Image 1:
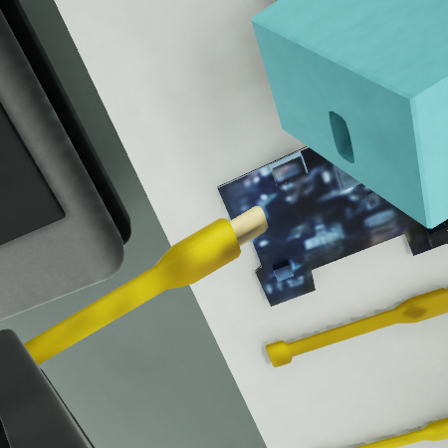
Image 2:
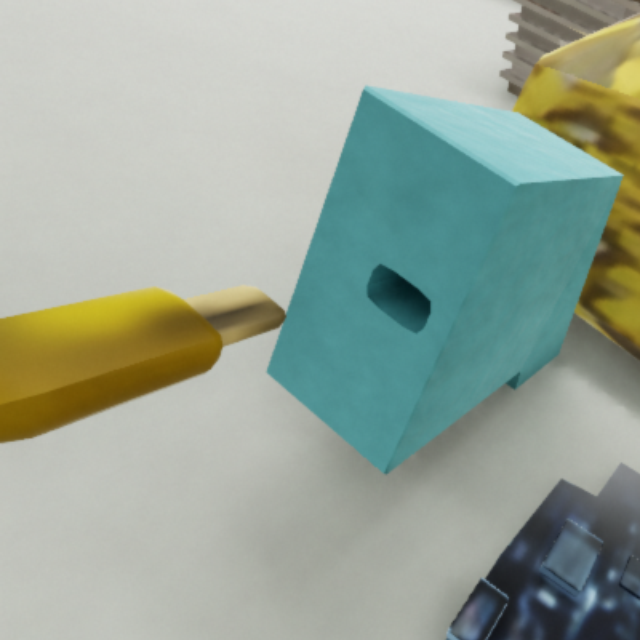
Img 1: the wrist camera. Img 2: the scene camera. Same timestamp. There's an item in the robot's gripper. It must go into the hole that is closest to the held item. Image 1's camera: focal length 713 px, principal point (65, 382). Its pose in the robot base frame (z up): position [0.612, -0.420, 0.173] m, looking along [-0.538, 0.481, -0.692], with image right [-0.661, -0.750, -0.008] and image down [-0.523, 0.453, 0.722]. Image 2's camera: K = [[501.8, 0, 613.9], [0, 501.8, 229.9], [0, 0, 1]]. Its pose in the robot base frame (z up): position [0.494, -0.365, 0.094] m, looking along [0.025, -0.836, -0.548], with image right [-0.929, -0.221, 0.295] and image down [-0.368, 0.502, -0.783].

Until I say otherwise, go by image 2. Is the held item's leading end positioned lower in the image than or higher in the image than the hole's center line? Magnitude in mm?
higher, 4.1 mm

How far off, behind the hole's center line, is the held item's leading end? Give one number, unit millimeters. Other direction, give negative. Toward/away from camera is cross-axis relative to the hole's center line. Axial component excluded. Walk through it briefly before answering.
Image 2: leading end at (268, 304), hole at (398, 298)
Image 1: leading end at (263, 217), hole at (341, 137)
Let g be the gap along the axis, d the offset away from image 2's camera, and s the offset downward in image 2
s ≈ -4.1 mm
In image 2 it looks 11.6 mm out along the axis: 0.71 g + 0.71 d + 0.02 s = 11.6
In image 1 it looks 5.2 mm across the axis (down is positive): -0.99 d + 0.17 s = 5.2
Solving: g = 22.4 mm, d = -6.0 mm
So: -6.0
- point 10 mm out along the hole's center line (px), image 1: (298, 164)
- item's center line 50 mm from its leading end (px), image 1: (51, 342)
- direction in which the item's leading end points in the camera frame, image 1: [0.86, -0.50, -0.11]
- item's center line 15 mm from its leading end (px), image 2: (71, 360)
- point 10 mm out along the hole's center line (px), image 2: (342, 318)
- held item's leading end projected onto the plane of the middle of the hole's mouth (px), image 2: (420, 263)
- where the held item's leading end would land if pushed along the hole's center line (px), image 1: (363, 155)

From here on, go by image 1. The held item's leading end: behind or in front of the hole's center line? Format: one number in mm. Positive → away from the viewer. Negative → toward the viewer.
-4.9

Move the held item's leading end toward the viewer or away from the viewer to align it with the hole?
away

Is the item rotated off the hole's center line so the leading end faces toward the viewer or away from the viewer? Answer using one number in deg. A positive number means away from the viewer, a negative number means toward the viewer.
-1

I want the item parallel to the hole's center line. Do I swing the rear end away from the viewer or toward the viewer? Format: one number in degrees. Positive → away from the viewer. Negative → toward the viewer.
-1

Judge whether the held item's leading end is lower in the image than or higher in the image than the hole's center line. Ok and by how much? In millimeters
lower, 5.3 mm

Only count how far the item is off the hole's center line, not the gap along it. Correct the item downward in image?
No
